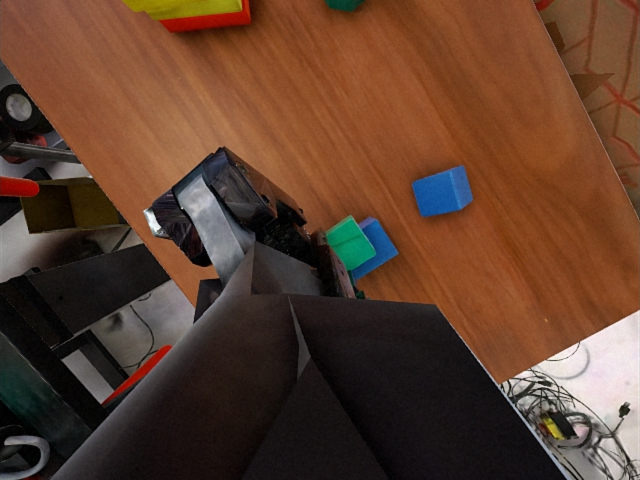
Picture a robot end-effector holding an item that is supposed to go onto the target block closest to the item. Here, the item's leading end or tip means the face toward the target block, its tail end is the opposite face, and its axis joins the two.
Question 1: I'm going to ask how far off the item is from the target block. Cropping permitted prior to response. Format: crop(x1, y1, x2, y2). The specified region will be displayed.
crop(160, 140, 430, 410)
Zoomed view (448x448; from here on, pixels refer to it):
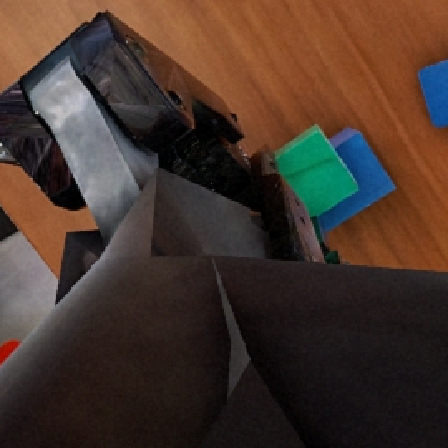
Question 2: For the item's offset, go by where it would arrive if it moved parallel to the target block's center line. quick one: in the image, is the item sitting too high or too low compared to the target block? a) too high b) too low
a
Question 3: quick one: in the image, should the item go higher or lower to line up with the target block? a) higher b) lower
b
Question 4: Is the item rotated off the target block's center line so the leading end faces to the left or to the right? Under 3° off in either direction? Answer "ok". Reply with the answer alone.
ok
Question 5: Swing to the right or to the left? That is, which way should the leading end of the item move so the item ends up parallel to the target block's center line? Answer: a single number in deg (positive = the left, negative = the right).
1
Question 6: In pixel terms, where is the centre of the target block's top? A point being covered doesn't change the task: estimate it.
(318, 199)
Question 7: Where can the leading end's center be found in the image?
(274, 192)
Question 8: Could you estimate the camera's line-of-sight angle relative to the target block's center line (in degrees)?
15°
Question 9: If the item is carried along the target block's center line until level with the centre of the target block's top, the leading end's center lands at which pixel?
(274, 189)
